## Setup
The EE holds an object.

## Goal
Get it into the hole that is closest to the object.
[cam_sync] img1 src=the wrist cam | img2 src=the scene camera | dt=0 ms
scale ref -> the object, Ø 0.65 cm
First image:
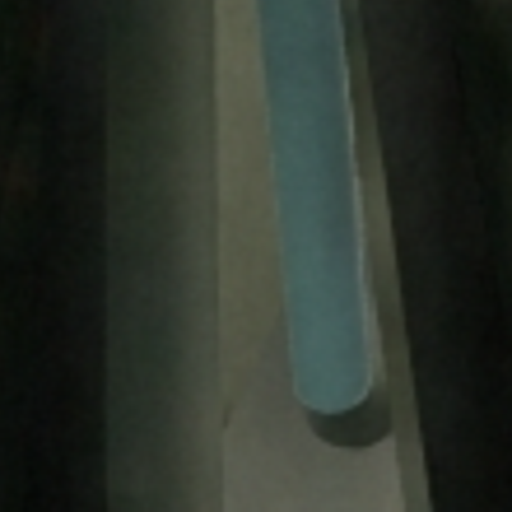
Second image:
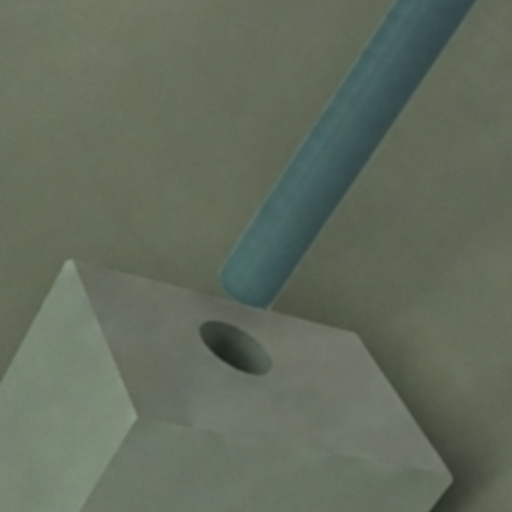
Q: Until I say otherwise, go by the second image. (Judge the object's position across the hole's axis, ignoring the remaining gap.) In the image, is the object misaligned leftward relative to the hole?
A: Yes

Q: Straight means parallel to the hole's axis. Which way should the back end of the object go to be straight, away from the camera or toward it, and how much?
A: Toward the camera, 3 degrees.

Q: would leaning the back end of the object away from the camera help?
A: no

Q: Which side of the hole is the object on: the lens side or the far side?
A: the lens side

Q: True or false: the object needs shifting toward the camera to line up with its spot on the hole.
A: False
